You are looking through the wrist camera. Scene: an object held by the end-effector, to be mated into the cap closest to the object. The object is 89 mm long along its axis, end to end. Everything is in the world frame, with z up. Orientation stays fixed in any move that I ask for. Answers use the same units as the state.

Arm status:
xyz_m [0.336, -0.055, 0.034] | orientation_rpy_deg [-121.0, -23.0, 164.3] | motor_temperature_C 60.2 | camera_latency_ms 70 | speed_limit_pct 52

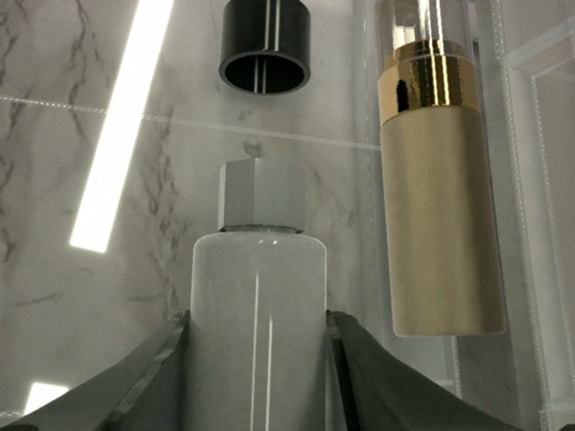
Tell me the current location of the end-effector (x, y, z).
[0.336, -0.055, 0.034]
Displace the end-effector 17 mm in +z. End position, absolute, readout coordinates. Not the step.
[0.336, -0.055, 0.051]
